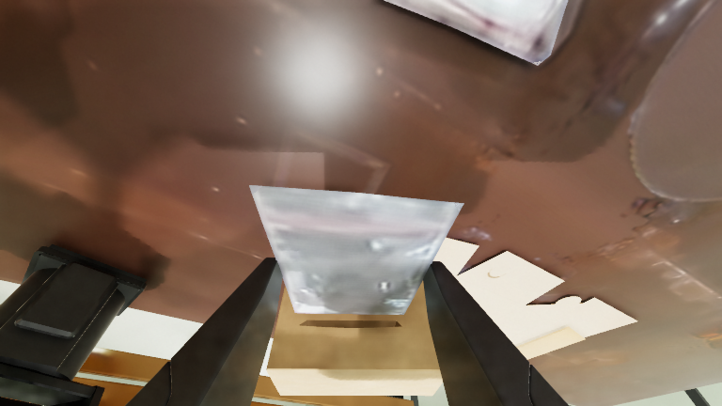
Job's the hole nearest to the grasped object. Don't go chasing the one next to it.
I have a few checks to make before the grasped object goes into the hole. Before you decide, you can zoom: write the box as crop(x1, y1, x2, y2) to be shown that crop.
crop(230, 136, 500, 406)
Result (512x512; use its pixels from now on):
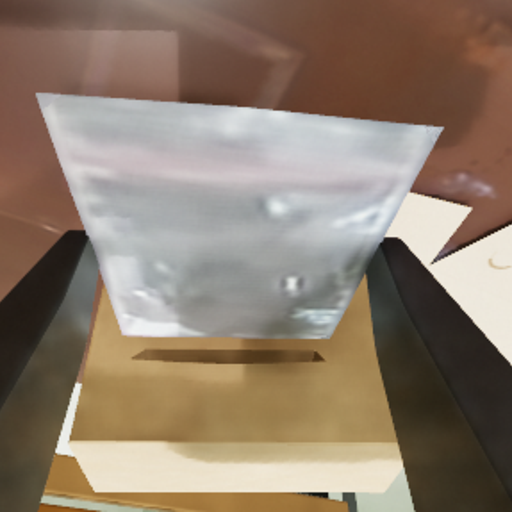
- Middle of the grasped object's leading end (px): [227, 336]
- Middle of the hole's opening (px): [228, 356]
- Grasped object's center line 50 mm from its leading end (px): [230, 224]
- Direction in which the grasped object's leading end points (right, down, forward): [-0.04, 0.66, 0.75]
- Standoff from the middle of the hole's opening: 17 mm
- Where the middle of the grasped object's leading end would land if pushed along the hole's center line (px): [226, 367]

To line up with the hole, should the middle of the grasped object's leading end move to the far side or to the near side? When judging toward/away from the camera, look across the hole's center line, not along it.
Far side

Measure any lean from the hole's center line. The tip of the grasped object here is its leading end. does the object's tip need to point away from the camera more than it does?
no
